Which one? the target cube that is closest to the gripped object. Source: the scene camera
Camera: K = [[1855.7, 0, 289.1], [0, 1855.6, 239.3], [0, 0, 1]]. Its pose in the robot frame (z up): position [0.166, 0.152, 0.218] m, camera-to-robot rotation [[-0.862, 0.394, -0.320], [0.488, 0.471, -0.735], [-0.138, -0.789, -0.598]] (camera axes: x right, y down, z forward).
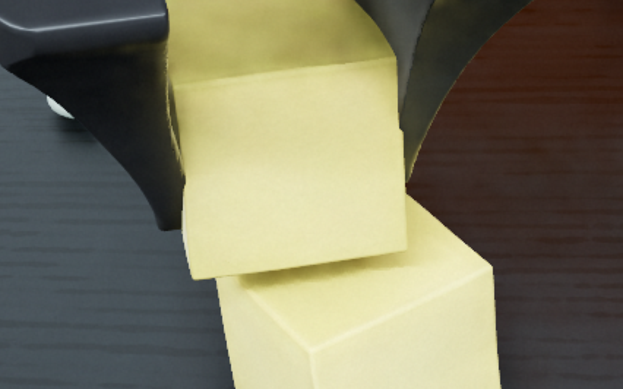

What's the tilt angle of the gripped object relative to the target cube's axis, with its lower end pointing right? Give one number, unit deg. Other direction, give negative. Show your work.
Lower end at [284, 210]
30 mm back along its center line: [272, 47]
If it were straight, that would be at [257, 53]
The difference has a component of 16.3 px right
At about 6.55 px/mm, that's 16.3 / 6.55 = 2.5 mm
Its rear end leans asin(2.5 / 30) = 5° that way, so its lower end points left
Final answer: -5
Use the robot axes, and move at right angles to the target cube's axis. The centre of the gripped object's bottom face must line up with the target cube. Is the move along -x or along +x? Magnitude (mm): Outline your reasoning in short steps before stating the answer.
Move right ≈ 8.8 mm, along [-0.91, 0.42, 0.00]
Move to the far side ≈ -5.7 mm, along [-0.42, -0.91, 0.00]
x: 8.8 × -0.91 + -5.7 × -0.42 = -5.6 mm
Final answer: -x, 5.6 mm
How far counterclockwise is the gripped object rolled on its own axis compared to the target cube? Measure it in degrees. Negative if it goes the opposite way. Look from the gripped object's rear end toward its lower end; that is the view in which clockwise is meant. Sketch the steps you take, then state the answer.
Across its lower end, its midline runs from [180, 224] to [388, 196]
Matched to the target cube, that would run from [191, 244] to [374, 177]
So it's rolled about 20° clockwise
Final answer: -20
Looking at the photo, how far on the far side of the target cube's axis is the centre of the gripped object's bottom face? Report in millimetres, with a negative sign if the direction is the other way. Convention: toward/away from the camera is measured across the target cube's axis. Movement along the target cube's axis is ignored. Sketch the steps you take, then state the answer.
Lower end at [284, 210], target cube at [347, 255]
Gap along the axis ≈ 6.8 mm
Pushed straight on, it lands at [290, 243]
Its miss has a component of 21.1 px to the far side
Scale that way ≈ 3.7 px/mm
Offset = 21.1 / 3.7 = 5.7 mm
Final answer: 5.7
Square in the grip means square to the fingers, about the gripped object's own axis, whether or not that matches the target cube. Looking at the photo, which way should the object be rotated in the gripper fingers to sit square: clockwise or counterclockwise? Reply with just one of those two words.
counterclockwise
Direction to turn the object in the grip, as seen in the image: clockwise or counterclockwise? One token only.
counterclockwise
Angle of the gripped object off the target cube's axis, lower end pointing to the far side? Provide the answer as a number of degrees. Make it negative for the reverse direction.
-2
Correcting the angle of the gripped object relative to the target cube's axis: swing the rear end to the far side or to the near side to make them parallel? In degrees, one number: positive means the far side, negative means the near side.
-2
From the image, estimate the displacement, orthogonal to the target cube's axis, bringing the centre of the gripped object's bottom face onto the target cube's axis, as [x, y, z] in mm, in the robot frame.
[-5.6, 8.8, 0.0]
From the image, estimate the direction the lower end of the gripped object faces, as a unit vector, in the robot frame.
[0.09, 0.00, -1.00]
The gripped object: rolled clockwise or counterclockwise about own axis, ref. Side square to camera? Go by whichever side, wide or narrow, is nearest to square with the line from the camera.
counterclockwise
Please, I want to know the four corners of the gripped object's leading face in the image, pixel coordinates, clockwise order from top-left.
[169, 170], [368, 143], [409, 253], [191, 283]
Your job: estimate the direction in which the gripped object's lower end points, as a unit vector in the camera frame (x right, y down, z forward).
[0.06, 0.82, 0.57]
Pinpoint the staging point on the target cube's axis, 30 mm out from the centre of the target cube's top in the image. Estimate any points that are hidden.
[323, 100]
